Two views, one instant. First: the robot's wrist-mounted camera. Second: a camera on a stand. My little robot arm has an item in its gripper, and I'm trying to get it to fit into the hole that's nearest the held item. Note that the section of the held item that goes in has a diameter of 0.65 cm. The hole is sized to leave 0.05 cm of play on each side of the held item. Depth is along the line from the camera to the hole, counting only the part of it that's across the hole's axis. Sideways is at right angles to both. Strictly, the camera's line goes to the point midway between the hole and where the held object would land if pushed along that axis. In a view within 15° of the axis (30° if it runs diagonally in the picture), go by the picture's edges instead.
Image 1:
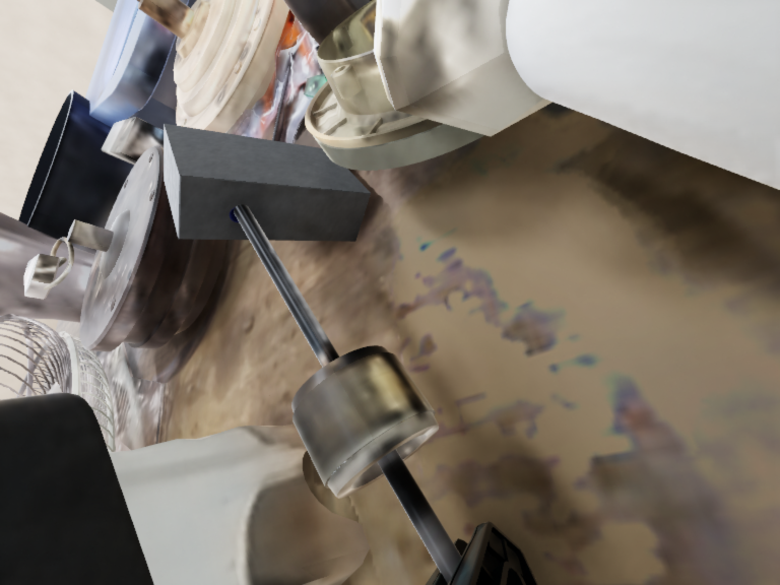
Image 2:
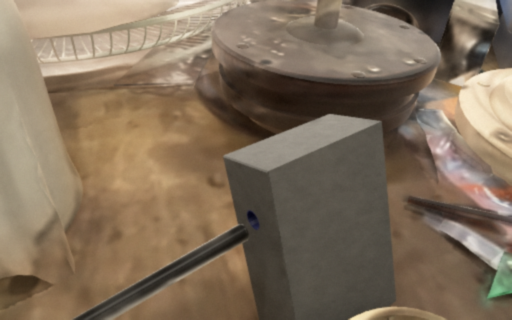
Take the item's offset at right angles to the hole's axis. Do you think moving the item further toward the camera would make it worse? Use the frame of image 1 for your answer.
Yes
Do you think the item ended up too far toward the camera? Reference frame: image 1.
Yes
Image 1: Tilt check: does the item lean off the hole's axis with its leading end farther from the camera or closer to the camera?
closer
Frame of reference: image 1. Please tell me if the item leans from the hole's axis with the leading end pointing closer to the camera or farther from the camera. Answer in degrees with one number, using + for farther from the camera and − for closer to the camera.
-10
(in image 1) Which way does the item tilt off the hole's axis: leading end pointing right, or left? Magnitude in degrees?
left, 4°
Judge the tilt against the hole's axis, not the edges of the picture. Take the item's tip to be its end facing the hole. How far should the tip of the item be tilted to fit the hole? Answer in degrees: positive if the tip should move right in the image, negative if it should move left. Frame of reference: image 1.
+4°
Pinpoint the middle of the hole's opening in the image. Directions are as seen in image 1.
[238, 214]
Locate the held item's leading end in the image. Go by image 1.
[240, 209]
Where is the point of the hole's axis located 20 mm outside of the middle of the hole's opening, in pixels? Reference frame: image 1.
[249, 238]
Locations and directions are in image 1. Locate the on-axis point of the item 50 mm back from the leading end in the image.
[288, 290]
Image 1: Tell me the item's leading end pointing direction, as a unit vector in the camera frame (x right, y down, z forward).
[-0.54, -0.71, 0.46]
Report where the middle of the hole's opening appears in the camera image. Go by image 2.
[253, 220]
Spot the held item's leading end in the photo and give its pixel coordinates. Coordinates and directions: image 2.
[245, 230]
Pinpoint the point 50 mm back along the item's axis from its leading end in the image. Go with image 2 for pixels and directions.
[115, 305]
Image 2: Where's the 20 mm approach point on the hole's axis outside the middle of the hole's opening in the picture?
[208, 242]
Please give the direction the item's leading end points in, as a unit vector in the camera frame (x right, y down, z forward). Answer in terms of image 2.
[0.84, -0.44, 0.33]
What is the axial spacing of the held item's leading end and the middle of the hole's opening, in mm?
8 mm
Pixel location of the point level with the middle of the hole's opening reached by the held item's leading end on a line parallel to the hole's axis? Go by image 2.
[262, 221]
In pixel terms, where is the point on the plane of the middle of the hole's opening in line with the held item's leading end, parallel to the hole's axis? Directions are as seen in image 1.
[236, 200]
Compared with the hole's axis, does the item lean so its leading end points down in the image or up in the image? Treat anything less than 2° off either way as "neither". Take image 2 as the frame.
up
